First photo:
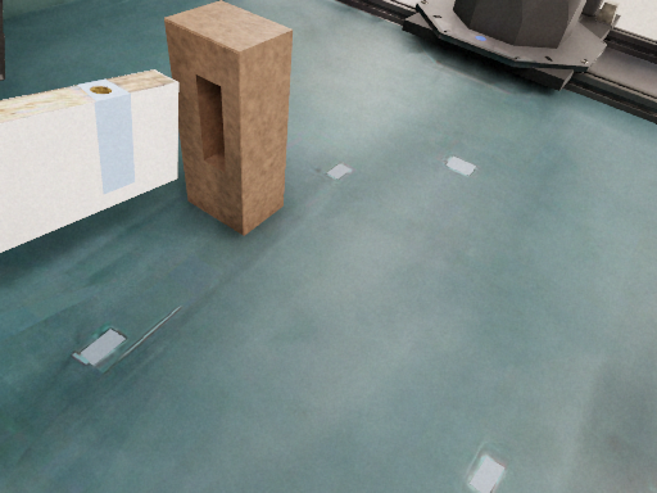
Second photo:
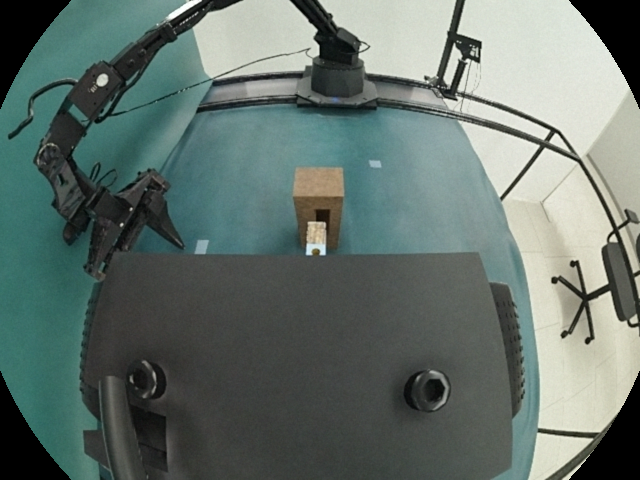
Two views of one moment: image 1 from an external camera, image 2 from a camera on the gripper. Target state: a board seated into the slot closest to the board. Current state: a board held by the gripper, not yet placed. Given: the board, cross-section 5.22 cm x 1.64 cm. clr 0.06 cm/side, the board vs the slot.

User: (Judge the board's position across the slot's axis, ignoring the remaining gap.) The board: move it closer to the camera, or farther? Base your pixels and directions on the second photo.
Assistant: Farther
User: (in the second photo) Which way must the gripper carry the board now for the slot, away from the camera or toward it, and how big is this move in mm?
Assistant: Away from the camera, 8.4 mm.
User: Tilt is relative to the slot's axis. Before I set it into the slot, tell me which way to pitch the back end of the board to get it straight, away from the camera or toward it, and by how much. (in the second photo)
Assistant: Away from the camera by 9°
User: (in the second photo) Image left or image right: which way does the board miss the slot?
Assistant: Image left
